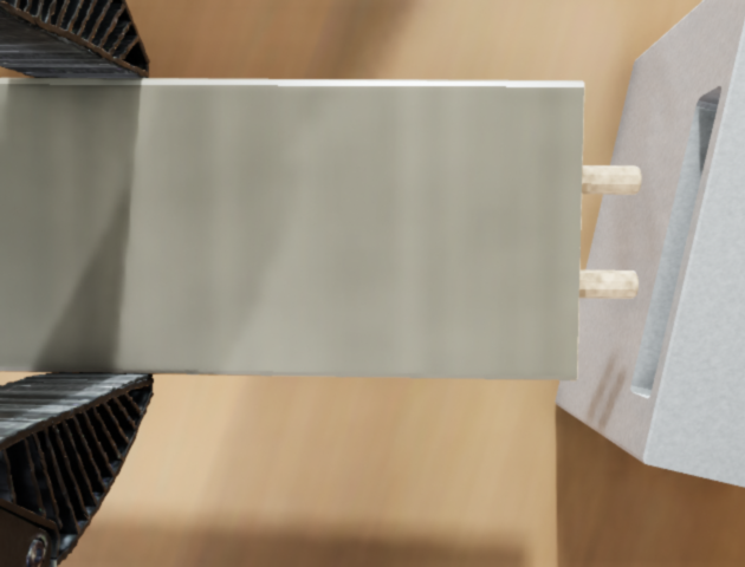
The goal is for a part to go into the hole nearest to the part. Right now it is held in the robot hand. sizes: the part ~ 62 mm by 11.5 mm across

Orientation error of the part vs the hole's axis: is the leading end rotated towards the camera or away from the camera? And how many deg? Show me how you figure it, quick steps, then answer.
If it were straight, the part would be seen about 75° from end-on
It's seen about 76° from end-on
Its rear end leans 76 - 75 = 1° away from the camera, so its leading end points towards the camera
Answer: 1 deg towards
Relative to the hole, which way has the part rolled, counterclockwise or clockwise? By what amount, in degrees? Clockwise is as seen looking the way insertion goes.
4 deg clockwise
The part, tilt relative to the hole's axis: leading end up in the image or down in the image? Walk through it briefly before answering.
Leading end at [637, 232]
50 mm back along its center line: [400, 230]
If it were straight, that would be at [406, 179]
The difference has a component of 51.3 px down in the image
At about 4.74 px/mm, that's 51.3 / 4.74 = 10.8 mm
Its rear end leans asin(10.8 / 50) = 12° that way, so its leading end points up in the image
Answer: Up
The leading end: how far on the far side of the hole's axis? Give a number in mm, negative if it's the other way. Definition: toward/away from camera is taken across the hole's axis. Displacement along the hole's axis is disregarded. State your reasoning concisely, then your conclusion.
Leading end at [637, 232], hole at [674, 243]
Gap along the axis ≈ 7.1 mm
Pushed straight in, it lands at [670, 240]
Its miss has a component of 4.7 px away from the camera
Scale that way ≈ 1.46 px/mm
Offset = 4.7 / 1.46 = 3.2 mm
Answer: 3.2
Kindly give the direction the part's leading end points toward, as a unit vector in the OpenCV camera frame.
[1.00, 0.01, -0.03]
